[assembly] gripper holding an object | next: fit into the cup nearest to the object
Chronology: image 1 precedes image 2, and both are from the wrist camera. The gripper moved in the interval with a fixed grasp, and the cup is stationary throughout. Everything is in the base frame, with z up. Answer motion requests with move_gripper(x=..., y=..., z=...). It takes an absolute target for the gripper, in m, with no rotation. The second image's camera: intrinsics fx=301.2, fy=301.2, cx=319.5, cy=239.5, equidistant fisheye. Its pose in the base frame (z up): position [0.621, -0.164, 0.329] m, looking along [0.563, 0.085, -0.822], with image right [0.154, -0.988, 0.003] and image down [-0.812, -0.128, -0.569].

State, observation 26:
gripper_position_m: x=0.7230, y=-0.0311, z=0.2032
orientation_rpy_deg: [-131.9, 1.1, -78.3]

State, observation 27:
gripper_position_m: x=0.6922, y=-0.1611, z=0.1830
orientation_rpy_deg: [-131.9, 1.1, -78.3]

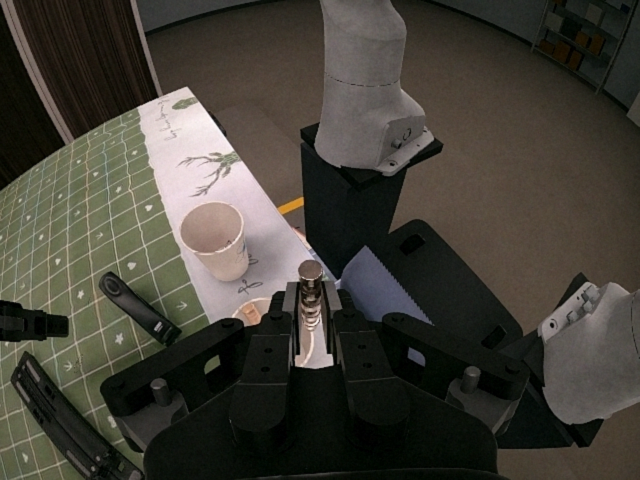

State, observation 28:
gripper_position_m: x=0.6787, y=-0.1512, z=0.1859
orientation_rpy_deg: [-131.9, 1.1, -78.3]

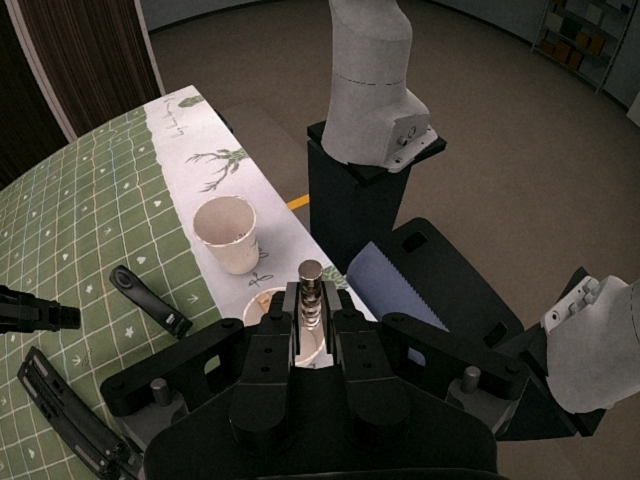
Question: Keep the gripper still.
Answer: move_gripper(x=0.6787, y=-0.1512, z=0.1859)
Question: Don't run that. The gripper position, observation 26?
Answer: x=0.7230, y=-0.0311, z=0.2032
